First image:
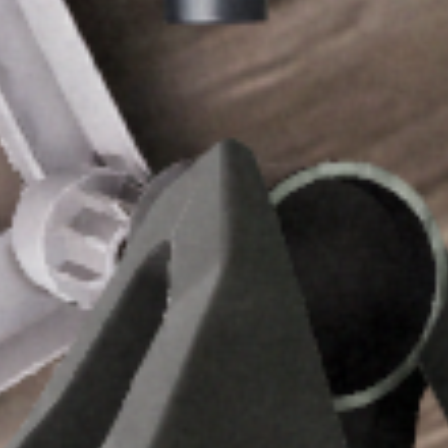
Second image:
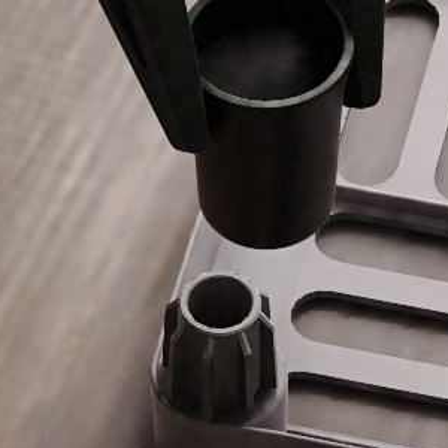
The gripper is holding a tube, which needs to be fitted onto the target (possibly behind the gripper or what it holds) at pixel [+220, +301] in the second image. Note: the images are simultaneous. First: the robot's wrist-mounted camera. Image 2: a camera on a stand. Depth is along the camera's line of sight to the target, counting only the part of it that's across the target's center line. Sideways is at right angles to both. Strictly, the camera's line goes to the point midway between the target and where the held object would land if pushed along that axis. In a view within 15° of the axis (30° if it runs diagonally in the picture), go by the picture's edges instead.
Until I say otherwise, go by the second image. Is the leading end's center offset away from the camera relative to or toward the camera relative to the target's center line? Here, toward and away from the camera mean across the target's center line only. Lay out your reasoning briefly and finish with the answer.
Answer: The second image: leading end at [266, 200], target at [220, 301]
The first image: leading end at [202, 238], target at [150, 259]
Let g be the gap along the axis, d the offset away from the second image's camera, and s the offset to the right in the second image
s ≈ 7.7 mm
In the second image it looks 16.7 mm out along the axis: 0.62 g + 0.78 d - 0.01 s = 16.7
In the first image it looks -5.4 mm across the axis (down is positive): 0.92 d - 0.39 s = -5.4
Solving: g = 30.3 mm, d = -2.6 mm
Answer: Toward

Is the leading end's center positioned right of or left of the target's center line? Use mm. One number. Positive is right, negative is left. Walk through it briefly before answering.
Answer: Leading end at [266, 200], target at [220, 301]
Gap along the axis ≈ 30.3 mm
Pushed straight on, it lands at [264, 313]
Its miss has a component of 44.7 px right
Scale that way ≈ 5.81 px/mm
Offset = 44.7 / 5.81 = 7.7 mm
Answer: +7.7

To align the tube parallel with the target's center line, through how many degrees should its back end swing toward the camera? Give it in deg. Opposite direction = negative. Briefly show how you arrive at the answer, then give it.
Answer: Leading end at [266, 200]
30 mm back along its center line: [266, 81]
If it were straight, that would be at [268, 79]
The difference has a component of 2.1 px toward the camera
At about 4.7 px/mm, that's 2.1 / 4.7 = 0.4 mm
Its back end leans asin(0.4 / 30) = 1° that way, so its leading end points away from the camera
Answer: -1
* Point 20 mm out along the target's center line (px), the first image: [196, 280]
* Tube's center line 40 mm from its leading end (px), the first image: [341, 287]
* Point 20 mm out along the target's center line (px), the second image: [220, 227]
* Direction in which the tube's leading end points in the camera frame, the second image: [0.04, 0.58, 0.81]
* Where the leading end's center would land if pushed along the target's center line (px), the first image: [132, 211]
